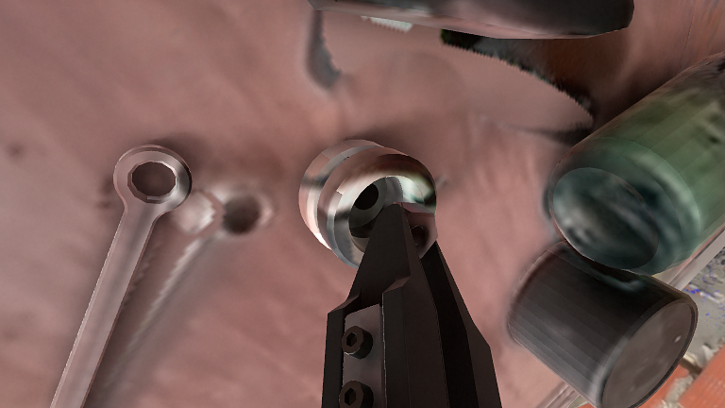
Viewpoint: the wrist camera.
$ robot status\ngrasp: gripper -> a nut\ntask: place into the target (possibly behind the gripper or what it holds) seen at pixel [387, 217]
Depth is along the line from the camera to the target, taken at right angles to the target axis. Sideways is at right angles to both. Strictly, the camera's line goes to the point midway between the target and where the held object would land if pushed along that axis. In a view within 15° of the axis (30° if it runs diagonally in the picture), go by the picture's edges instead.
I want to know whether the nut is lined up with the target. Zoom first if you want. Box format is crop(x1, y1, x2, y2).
crop(330, 150, 480, 300)
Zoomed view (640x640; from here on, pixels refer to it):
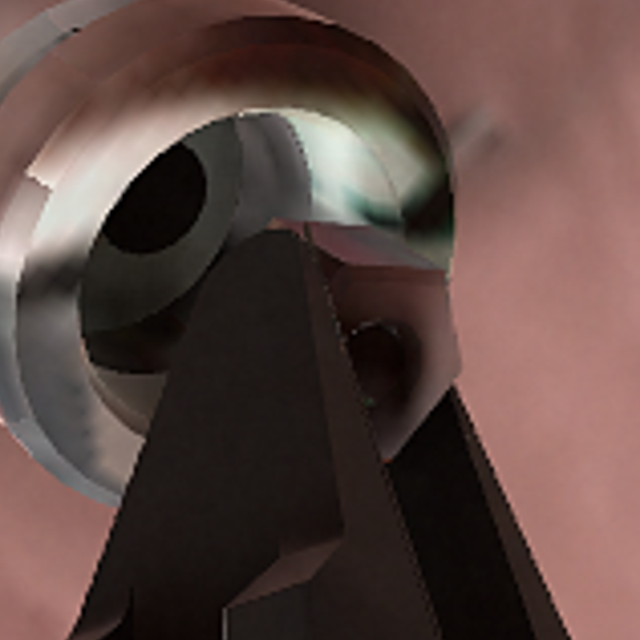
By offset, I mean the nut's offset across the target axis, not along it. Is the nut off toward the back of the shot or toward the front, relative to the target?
Toward the back
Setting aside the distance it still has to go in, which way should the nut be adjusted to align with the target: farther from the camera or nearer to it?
Nearer
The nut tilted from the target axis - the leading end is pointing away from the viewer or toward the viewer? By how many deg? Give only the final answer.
0°
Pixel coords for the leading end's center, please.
(291, 312)
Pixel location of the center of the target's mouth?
(247, 285)
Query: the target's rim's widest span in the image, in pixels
362
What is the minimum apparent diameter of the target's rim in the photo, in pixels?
285
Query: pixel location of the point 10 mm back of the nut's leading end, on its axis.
(374, 371)
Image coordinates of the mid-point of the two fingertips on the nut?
(339, 273)
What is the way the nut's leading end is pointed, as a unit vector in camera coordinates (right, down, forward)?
[-0.45, -0.34, 0.83]
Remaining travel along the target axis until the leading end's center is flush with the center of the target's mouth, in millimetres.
3 mm
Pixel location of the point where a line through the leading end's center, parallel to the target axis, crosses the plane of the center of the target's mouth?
(267, 294)
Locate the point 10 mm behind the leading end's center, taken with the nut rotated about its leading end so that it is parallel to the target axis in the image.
(372, 373)
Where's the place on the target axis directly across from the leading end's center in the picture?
(270, 303)
